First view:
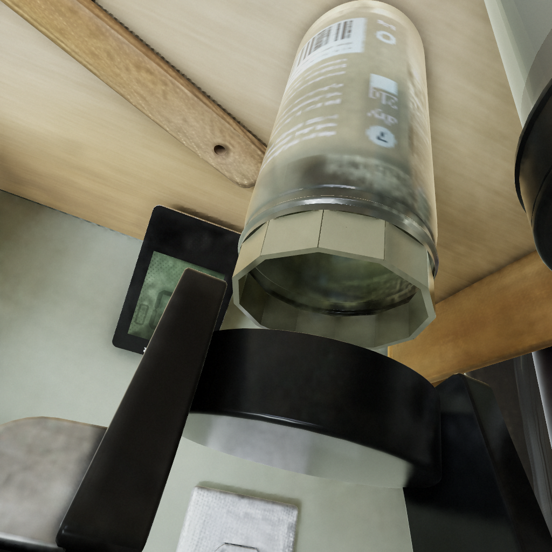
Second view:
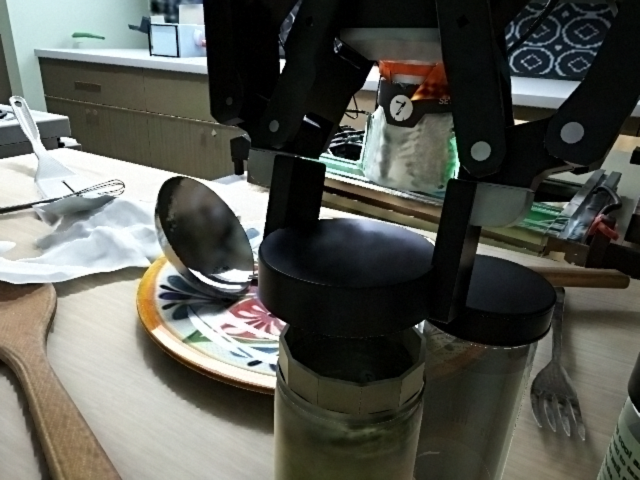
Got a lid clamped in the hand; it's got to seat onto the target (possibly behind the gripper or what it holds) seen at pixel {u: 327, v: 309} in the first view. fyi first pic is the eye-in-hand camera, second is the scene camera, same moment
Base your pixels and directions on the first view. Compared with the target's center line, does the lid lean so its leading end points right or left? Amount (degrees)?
right, 1°
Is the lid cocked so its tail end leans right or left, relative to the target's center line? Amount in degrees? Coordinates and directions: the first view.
left, 1°
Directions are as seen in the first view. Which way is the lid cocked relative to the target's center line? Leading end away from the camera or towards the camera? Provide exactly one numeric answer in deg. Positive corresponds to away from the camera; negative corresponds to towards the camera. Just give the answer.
1
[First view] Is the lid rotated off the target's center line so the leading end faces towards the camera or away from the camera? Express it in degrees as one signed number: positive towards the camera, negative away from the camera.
-1
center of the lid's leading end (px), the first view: (303, 386)
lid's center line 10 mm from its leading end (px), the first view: (294, 438)
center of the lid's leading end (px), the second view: (346, 289)
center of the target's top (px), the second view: (353, 337)
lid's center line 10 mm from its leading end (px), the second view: (348, 257)
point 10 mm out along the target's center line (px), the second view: (355, 309)
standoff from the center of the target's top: 17.4 mm
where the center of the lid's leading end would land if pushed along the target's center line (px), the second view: (343, 339)
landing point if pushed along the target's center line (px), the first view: (314, 311)
